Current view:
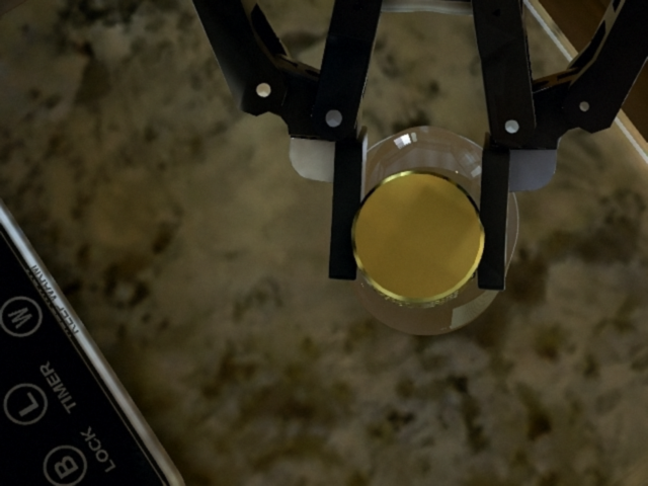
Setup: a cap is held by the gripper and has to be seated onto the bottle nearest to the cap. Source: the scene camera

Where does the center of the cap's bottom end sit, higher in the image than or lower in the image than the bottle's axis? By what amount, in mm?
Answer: Lower, 16 mm

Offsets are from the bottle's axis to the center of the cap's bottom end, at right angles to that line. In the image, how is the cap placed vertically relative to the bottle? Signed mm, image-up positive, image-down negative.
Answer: -16 mm

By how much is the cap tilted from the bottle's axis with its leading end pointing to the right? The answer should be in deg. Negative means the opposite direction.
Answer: 1
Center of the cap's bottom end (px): x=419, y=244
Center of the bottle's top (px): x=426, y=185
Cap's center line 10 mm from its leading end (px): x=418, y=239
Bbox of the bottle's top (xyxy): [365, 125, 486, 245]
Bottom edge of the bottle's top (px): x=426, y=245
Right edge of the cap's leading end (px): x=484, y=243
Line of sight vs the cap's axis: 7°

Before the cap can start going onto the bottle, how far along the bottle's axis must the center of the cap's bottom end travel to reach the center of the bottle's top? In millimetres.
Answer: Hard to tell when looking along the axis: roughly 0 to 37 mm. A side view would help.
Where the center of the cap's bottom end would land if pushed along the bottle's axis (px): x=419, y=245
